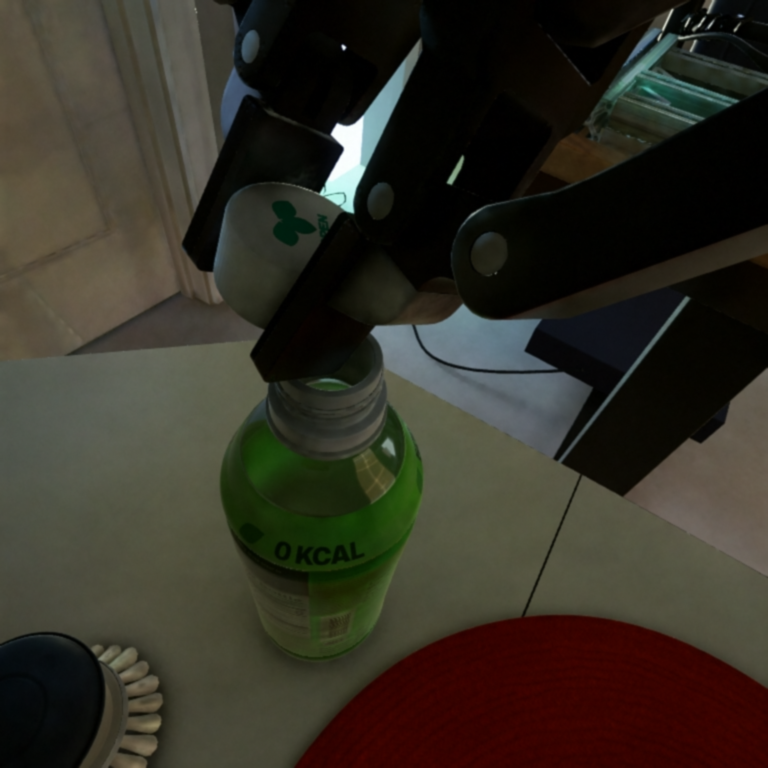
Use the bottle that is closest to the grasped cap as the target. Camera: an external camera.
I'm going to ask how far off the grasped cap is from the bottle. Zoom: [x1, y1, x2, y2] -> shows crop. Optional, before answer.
[170, 150, 510, 490]
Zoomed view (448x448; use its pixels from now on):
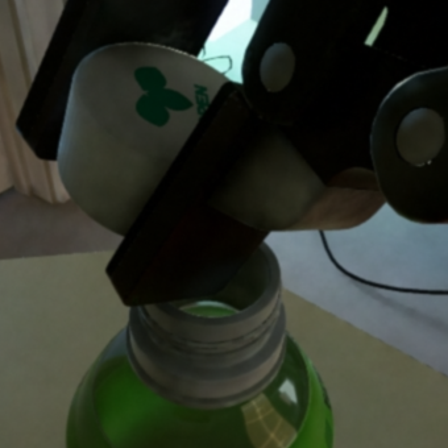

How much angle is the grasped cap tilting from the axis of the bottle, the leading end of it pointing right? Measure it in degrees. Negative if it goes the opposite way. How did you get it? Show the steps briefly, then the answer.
Leading end at (148, 182)
10 mm back along its center line: (163, 137)
If it were straight, that would be at (144, 133)
The difference has a component of 18.7 px right
At about 6.44 px/mm, that's 18.7 / 6.44 = 2.9 mm
Its tail end leans asin(2.9 / 10) = 17° that way, so its leading end points left
Answer: -17

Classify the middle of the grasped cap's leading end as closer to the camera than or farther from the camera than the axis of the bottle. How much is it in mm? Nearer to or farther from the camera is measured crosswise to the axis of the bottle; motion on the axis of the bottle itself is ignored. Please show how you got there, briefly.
Leading end at (148, 182), bottle at (211, 269)
Gap along the axis ≈ 12.7 mm
Pushed straight on, it lands at (151, 235)
Its miss has a component of 34.7 px farther from the camera
Scale that way ≈ 4.01 px/mm
Offset = 34.7 / 4.01 = 8.7 mm
Answer: 8.7 mm farther
